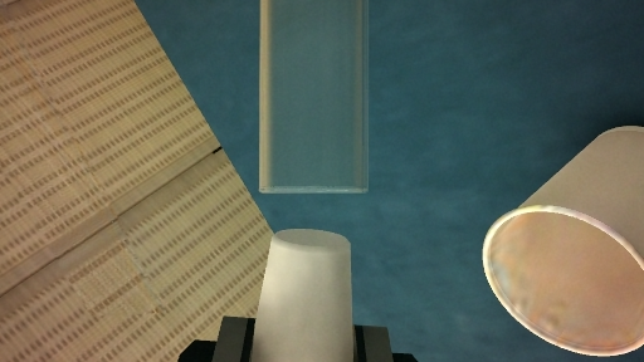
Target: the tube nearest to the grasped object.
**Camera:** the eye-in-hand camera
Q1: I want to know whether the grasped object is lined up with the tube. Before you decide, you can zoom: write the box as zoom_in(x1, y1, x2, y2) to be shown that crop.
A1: zoom_in(250, 102, 510, 362)
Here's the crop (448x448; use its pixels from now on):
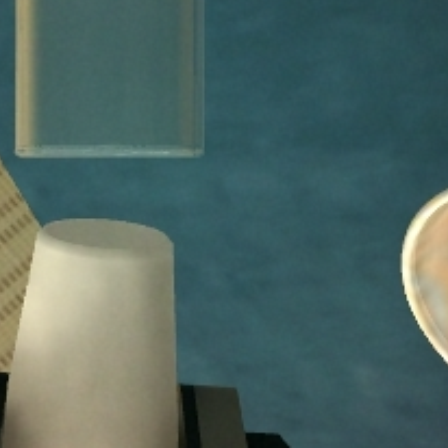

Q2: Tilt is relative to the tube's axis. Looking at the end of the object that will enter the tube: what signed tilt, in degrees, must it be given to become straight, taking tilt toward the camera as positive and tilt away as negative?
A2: -10.2°

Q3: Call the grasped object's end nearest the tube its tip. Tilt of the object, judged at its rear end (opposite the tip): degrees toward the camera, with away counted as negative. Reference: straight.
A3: -10.2°

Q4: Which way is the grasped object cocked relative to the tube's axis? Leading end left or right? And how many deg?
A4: 4.5° right

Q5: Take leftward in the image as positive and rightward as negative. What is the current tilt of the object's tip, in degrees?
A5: -4.5°
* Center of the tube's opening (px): (109, 156)
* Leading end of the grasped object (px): (105, 233)
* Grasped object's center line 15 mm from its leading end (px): (94, 361)
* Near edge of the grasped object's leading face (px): (104, 250)
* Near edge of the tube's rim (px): (109, 156)
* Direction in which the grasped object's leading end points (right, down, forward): [0.08, -0.98, -0.16]
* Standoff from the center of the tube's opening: 8.5 mm
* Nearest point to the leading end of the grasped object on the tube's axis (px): (109, 233)
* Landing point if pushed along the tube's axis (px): (105, 156)
